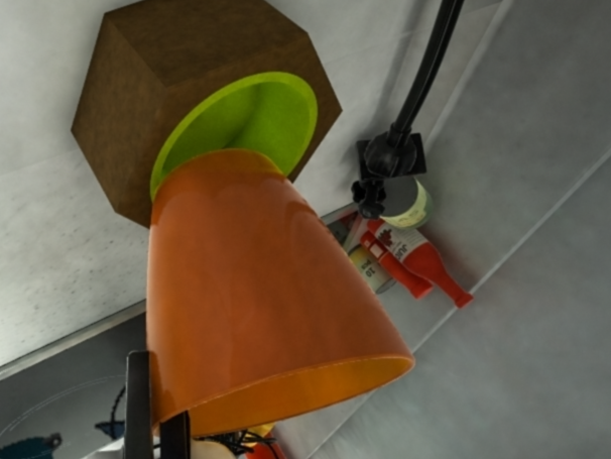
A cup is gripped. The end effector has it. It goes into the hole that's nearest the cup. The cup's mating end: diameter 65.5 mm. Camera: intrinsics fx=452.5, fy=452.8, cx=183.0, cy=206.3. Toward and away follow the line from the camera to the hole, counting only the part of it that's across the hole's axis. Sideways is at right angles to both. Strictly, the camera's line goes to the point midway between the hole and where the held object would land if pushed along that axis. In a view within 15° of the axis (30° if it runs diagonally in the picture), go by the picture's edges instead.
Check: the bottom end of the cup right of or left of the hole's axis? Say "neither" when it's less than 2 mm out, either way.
left

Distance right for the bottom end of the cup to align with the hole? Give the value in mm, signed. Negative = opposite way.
14

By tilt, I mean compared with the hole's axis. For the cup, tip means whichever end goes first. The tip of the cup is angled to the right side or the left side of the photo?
It is angled to the right side.

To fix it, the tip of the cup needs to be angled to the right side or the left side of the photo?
It needs to be angled to the left side.

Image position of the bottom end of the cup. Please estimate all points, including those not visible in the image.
[215, 189]

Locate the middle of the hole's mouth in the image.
[237, 159]

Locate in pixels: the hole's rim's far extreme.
[262, 194]

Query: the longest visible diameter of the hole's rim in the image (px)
177

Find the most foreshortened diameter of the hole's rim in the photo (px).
101

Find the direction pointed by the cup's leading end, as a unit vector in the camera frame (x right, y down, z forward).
[-0.21, -0.81, 0.55]

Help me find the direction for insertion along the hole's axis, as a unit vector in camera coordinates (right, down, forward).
[-0.46, -0.68, 0.56]

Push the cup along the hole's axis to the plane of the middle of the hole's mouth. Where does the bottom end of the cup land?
[205, 177]

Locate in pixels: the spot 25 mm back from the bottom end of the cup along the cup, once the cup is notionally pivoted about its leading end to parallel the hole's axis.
[250, 235]
